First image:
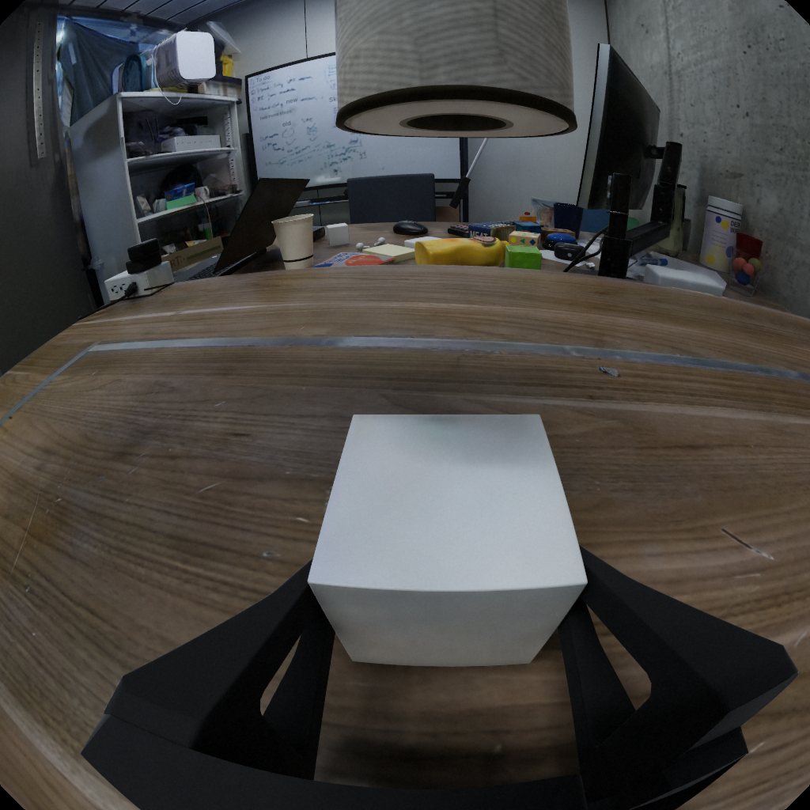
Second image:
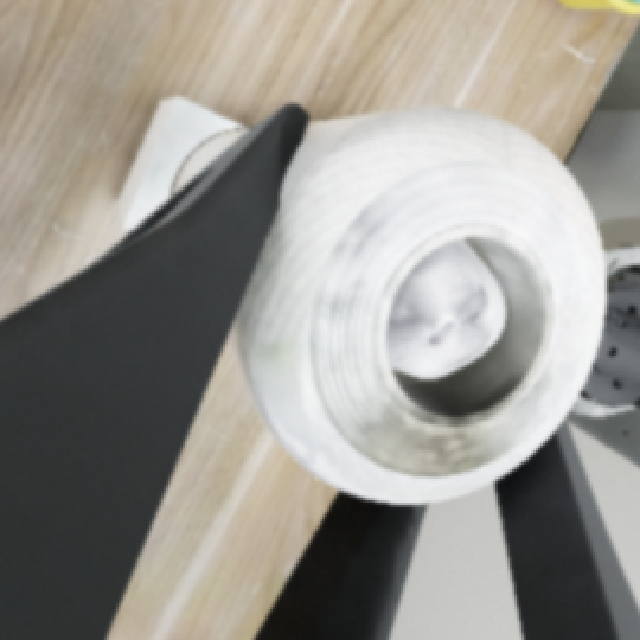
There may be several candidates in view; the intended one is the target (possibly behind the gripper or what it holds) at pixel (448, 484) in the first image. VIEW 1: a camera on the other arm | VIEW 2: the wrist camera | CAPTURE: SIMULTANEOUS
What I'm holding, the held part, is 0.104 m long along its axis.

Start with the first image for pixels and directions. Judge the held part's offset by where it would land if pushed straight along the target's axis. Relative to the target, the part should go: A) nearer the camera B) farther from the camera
A

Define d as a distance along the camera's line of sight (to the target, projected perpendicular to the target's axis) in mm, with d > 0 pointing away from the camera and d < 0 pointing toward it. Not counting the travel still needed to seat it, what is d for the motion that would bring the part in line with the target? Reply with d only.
-11.2

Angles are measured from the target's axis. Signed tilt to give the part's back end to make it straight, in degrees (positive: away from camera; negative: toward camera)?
-3.5°

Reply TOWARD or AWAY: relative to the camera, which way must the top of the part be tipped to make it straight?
TOWARD
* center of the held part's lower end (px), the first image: (456, 123)
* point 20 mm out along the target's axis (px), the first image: (450, 428)
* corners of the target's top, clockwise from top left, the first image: (352, 413), (540, 413), (590, 583), (305, 582)
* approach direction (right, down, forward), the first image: [0.05, 0.82, 0.58]
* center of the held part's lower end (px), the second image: (247, 206)
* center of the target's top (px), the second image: (214, 188)
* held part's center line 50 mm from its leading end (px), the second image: (303, 236)
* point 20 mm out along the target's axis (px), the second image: (224, 194)
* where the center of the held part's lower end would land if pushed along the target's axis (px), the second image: (194, 175)
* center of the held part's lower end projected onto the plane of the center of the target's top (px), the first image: (454, 457)
